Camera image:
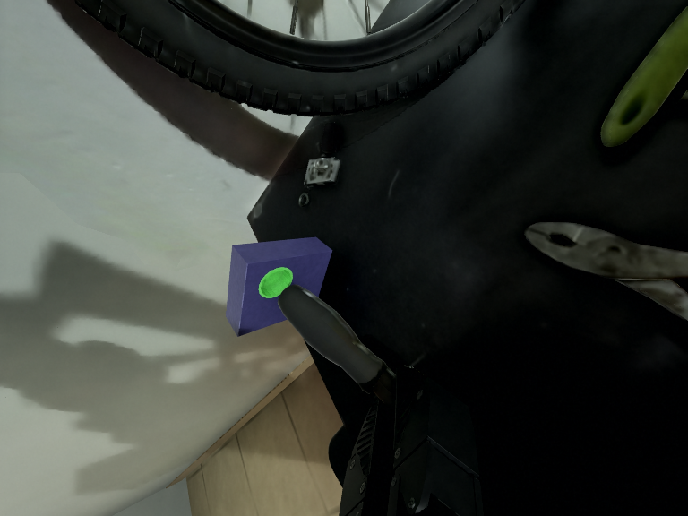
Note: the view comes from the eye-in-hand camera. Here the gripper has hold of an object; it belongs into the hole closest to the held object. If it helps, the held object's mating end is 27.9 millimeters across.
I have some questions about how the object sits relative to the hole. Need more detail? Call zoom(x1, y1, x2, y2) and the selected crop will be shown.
zoom(240, 230, 390, 380)
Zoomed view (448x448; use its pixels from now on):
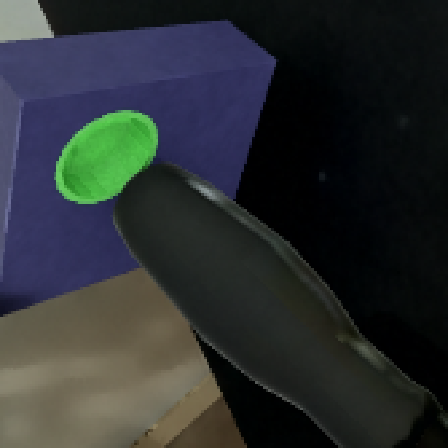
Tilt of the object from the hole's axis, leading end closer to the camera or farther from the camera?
Closer
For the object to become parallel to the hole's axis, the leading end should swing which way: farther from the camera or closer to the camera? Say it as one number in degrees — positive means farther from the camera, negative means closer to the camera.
7
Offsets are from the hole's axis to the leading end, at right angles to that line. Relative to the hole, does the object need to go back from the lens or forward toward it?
Forward toward the lens, 10.4 mm.
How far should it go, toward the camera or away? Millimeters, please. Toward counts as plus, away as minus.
+10.4 mm
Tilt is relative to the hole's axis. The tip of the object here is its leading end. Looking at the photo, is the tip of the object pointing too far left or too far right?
It's pointing too far left.
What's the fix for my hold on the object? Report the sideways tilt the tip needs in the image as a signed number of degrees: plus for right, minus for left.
3°
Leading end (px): (138, 186)
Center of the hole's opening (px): (109, 158)
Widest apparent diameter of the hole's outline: 101 px
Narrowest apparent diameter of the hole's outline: 65 px
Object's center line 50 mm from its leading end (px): (250, 299)
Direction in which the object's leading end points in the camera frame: [-0.71, -0.55, 0.44]
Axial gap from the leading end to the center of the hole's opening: 6.9 mm
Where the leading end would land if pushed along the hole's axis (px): (126, 172)
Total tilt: 8°
